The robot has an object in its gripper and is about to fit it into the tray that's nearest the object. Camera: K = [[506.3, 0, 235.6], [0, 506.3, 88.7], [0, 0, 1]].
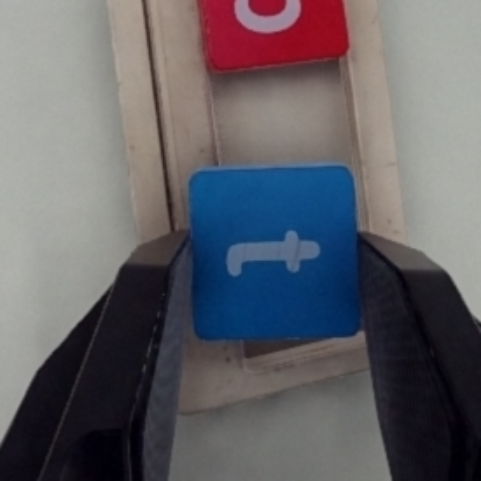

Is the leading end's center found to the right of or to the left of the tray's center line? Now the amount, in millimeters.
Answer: left, 8.3 mm
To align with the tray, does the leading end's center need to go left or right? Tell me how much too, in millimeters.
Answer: right, 8.3 mm
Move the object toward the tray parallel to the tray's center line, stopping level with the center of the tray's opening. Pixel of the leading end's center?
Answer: (262, 231)
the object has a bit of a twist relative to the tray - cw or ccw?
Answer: cw
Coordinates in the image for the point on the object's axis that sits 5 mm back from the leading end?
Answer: (273, 247)
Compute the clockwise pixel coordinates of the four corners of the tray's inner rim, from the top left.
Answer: (206, 68), (347, 51), (384, 339), (245, 373)
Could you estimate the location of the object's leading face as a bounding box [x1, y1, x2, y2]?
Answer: [193, 161, 353, 322]
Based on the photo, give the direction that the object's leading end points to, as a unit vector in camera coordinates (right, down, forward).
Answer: [0.04, 0.06, 1.00]
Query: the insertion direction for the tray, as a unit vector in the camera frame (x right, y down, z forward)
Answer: [-0.20, 0.02, 0.98]
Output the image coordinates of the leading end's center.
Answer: (272, 241)
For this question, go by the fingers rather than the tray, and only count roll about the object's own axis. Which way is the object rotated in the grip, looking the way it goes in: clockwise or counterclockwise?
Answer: counterclockwise
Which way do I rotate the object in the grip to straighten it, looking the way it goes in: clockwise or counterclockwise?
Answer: clockwise
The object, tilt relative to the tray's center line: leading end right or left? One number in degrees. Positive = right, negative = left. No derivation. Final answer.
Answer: 14
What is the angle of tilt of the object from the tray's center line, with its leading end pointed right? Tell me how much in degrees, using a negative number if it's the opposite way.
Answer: 14
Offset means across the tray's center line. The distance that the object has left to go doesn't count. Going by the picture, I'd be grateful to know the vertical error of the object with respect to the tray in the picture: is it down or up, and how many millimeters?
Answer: Down, 5.1 mm
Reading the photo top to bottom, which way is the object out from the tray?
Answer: Toward the bottom
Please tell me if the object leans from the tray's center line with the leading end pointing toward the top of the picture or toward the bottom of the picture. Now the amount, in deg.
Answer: down, 2°
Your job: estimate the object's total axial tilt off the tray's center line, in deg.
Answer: 14°
